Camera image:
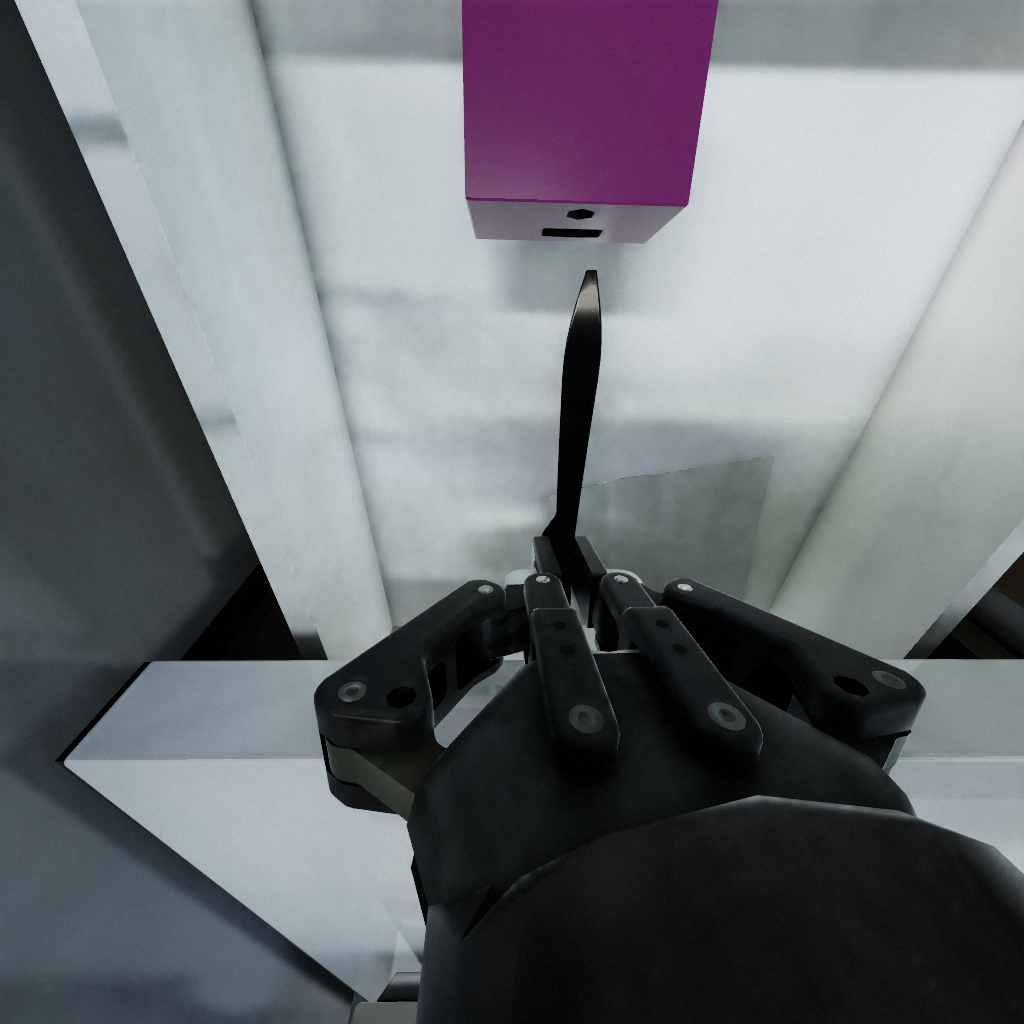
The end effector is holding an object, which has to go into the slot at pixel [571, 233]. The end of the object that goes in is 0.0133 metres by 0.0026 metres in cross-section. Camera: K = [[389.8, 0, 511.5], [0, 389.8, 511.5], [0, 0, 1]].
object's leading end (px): (591, 270)
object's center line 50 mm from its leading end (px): (577, 420)
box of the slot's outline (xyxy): [541, 228, 602, 237]
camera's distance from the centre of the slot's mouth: 15.8 cm
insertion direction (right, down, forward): [0.02, -0.94, -0.35]
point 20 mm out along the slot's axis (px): (567, 302)
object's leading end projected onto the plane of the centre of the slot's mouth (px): (594, 234)
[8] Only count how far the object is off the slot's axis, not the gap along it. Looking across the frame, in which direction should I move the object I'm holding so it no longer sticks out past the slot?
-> To the left.
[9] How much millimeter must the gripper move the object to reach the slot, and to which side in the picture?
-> 7.5 mm to the left
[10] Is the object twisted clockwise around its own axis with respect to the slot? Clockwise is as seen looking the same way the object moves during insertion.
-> no
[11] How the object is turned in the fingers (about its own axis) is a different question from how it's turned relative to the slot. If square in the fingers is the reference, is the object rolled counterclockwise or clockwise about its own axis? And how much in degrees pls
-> counterclockwise, 10°
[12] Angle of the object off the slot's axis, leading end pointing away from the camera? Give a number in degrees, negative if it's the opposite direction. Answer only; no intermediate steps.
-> 1
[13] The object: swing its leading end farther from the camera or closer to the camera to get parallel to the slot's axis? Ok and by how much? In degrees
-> closer, 1°
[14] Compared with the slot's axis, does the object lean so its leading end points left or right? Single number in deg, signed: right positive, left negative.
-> 1
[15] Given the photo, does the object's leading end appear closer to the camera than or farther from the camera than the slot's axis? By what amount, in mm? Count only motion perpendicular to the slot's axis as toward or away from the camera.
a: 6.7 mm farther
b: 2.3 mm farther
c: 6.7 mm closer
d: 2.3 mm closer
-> b
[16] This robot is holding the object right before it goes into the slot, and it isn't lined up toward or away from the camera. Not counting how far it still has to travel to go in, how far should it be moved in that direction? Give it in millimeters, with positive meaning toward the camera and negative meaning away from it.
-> +2.3 mm
